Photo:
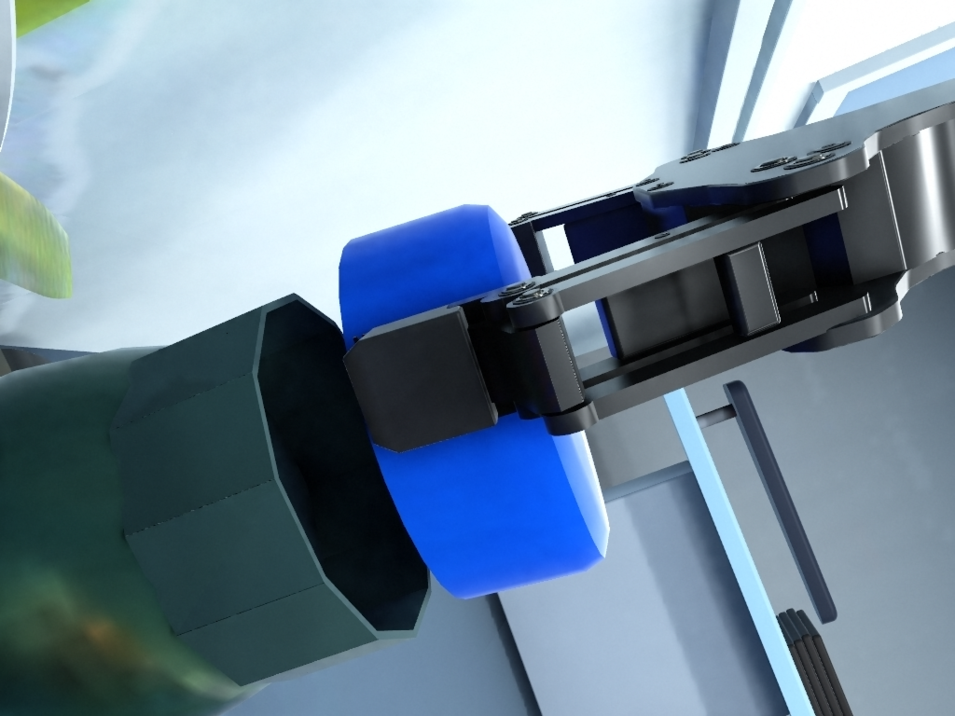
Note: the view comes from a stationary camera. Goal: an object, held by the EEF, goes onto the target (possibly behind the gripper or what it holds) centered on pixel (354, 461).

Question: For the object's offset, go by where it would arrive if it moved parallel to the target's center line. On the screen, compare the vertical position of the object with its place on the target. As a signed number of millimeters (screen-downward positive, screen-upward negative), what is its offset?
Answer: -4 mm
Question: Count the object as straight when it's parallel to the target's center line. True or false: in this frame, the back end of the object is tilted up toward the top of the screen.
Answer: False
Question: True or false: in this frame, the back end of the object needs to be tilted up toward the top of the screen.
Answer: True
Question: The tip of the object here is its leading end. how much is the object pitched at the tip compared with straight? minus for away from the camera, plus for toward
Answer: +2.6°
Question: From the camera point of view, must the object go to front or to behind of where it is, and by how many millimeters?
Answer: To front, 14 mm
